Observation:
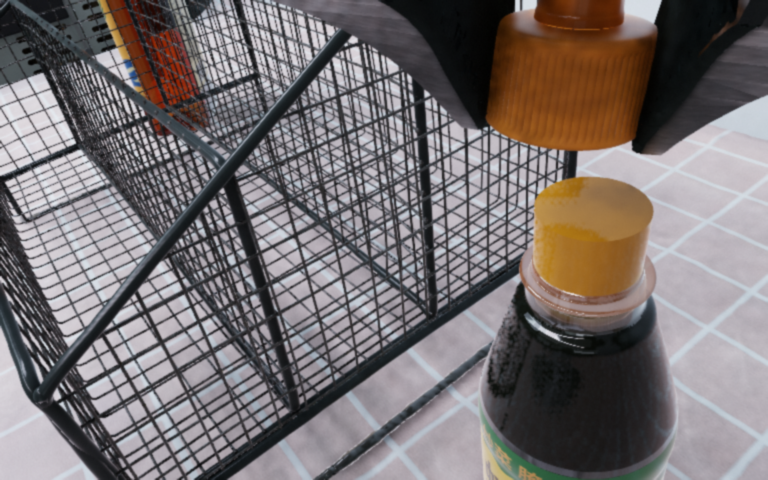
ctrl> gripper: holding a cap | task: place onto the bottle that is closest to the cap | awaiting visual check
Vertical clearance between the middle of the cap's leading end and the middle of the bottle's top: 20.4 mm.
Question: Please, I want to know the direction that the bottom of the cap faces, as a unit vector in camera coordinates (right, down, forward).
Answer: [0.01, 0.84, 0.54]

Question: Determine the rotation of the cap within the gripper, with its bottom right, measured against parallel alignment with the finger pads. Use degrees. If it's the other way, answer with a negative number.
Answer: +1

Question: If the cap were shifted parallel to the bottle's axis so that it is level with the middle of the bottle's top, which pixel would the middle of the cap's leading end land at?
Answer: (556, 200)

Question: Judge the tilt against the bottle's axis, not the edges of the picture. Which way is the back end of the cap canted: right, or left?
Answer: It's canted right.

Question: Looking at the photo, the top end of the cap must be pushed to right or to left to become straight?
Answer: left

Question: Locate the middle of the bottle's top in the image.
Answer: (591, 206)

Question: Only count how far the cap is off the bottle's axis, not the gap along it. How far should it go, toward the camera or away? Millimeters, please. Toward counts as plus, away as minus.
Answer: +1.8 mm

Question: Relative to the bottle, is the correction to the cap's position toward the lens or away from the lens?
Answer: Toward the lens

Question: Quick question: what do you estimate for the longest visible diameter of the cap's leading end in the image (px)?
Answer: 157

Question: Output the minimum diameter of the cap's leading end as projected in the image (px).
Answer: 55

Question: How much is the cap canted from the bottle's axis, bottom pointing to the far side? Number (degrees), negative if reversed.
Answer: -7

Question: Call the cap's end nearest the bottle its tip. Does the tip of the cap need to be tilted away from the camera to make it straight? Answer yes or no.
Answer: yes

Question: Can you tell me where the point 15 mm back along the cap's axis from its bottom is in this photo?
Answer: (572, 47)

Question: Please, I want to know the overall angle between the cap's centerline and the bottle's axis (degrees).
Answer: 9
